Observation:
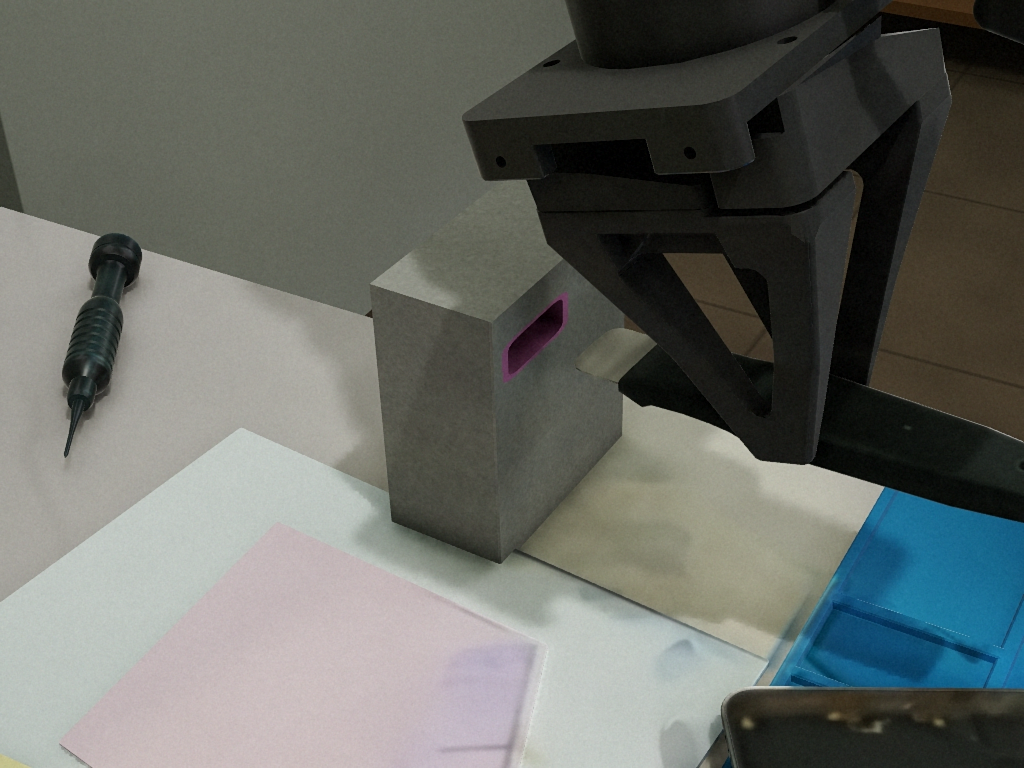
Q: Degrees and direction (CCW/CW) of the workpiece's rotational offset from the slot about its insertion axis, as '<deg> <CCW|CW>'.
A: 2.0 CCW
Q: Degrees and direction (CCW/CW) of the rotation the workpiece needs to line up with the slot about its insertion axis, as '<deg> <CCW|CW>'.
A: 2.0 CW
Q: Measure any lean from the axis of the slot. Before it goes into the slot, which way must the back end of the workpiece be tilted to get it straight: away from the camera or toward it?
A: The back end must be tilted 5.8° away from the camera.
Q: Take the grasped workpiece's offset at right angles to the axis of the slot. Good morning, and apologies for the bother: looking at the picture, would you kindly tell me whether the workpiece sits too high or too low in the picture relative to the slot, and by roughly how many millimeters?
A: Too high, by 2 mm
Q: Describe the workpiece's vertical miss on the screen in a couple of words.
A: Too far up
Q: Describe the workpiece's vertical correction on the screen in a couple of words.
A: Move it down
